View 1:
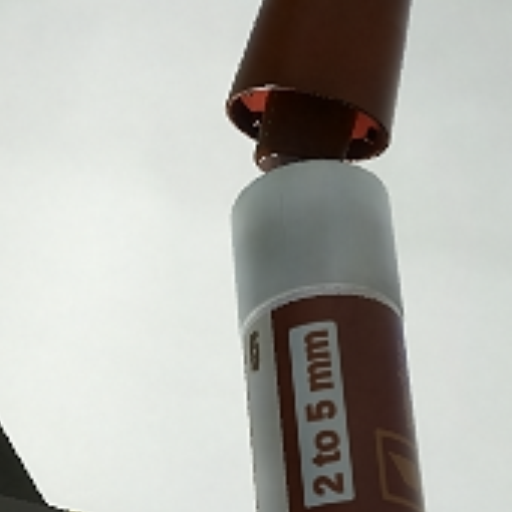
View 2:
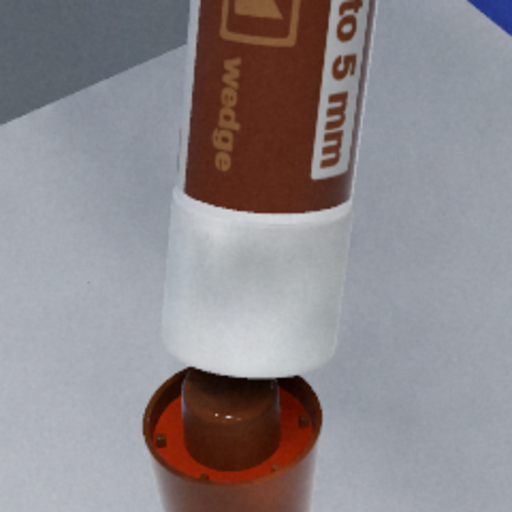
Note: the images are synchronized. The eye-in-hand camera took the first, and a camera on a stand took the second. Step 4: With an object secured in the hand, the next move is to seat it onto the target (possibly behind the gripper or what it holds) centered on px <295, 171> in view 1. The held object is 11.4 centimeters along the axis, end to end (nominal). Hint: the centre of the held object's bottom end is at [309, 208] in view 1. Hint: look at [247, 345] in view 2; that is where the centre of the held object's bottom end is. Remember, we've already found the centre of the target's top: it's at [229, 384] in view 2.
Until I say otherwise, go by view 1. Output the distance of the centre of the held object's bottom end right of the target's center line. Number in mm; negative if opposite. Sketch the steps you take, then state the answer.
Leading end at [309, 208], target at [295, 171]
Gap along the axis ≈ 3.9 mm
Pushed straight on, it lands at [317, 175]
Its miss has a component of 22.5 px right
Scale that way ≈ 8.93 px/mm
Offset = 22.5 / 8.93 = 2.5 mm
Final answer: 2.5

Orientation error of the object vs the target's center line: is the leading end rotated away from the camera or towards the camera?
Away
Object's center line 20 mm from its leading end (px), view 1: [325, 363]
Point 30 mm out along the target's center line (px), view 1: [230, 426]
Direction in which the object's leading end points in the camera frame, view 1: [-0.04, -0.93, 0.37]
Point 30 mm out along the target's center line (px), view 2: [214, 156]
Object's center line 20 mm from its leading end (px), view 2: [267, 154]
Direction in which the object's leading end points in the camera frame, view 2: [-0.01, 0.86, 0.51]
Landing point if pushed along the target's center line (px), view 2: [248, 372]
